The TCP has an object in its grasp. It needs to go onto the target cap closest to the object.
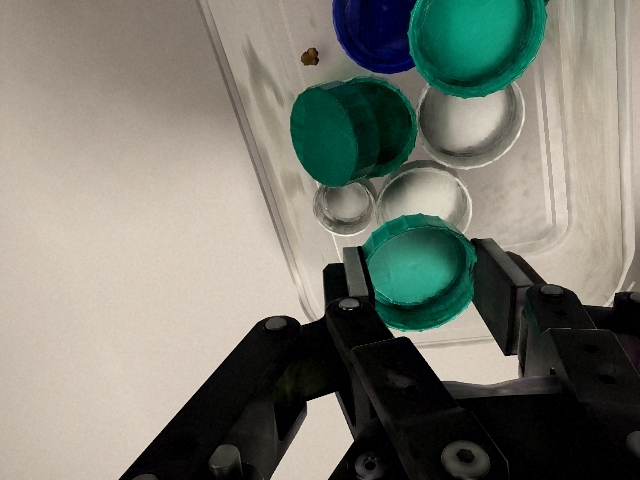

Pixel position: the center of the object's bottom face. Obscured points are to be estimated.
(412, 263)
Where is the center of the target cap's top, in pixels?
(423, 212)
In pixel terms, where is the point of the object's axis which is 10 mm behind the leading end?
(418, 278)
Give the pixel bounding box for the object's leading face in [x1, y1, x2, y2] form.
[356, 212, 469, 310]
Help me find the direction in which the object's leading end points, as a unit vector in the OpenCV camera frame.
[-0.02, -0.45, 0.89]
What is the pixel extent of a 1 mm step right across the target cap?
2.4
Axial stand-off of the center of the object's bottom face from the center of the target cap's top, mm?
39.7 mm
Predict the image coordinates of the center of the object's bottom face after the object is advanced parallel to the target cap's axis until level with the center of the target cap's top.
(413, 216)
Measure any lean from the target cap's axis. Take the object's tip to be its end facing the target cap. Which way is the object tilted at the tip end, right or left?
Left
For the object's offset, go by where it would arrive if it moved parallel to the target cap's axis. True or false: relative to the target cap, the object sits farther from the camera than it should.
True
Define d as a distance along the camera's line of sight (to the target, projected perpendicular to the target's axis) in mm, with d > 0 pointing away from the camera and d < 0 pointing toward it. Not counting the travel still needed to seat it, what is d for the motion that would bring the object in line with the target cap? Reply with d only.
-2.0
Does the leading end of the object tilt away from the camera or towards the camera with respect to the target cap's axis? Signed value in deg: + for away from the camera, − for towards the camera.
0
